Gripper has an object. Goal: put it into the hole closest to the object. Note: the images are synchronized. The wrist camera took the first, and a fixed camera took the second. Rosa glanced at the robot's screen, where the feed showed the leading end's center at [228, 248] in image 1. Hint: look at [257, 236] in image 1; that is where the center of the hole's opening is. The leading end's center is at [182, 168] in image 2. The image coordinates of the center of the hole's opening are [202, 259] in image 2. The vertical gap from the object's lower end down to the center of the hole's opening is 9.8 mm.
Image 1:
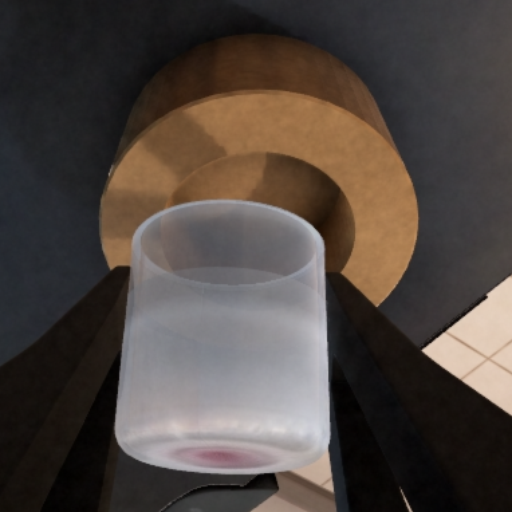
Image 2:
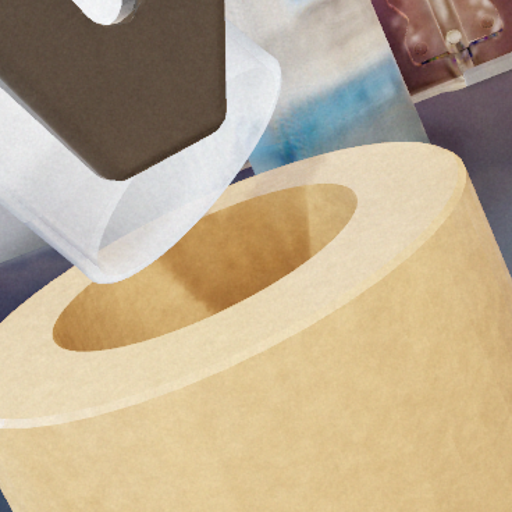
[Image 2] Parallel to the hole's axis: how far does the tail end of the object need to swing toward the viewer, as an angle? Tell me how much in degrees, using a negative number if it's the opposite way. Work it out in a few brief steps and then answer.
If it were straight, the object would be seen about 80° from end-on
It's seen about 73° from end-on
Its tail end leans 80 - 73 = 7° toward the viewer, so its leading end points away from the viewer
Final answer: -7

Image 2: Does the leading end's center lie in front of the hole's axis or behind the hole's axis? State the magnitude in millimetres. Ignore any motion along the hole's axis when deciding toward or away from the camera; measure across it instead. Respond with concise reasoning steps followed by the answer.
Image 2: leading end at [182, 168], hole at [202, 259]
Image 1: leading end at [228, 248], hole at [257, 236]
Let g be the gap along the axis, d the offset away from image 2's camera, and s the offset to the right in image 2
s ≈ 2.5 mm
In image 2 it looks 11.3 mm out along the axis: 0.96 g + 0.27 d = 11.3
In image 1 it looks -5.5 mm across the axis (right is positive): -0.93 d + 0.37 s = -5.5
Solving: g = 9.8 mm, d = 6.9 mm
Final answer: 6.9 mm behind

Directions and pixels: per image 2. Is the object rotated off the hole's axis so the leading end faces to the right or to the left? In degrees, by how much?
24° right

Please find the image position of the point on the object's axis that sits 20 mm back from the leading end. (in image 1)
[224, 356]

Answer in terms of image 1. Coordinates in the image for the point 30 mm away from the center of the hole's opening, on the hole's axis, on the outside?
[262, 349]

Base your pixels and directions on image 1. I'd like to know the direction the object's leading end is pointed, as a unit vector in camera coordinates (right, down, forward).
[0.03, -0.79, 0.61]

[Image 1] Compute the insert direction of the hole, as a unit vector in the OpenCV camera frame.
[0.02, -0.46, 0.89]

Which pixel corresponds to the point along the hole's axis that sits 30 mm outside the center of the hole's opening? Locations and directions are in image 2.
[94, 30]

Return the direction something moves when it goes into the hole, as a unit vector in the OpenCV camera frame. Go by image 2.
[0.41, 0.90, 0.16]

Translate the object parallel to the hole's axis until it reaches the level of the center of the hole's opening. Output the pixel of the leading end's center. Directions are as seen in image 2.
[215, 237]

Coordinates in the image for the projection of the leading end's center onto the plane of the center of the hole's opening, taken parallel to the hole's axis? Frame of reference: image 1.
[228, 217]

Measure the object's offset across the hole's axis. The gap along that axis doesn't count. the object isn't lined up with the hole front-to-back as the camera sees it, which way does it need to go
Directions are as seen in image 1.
back, away from the camera
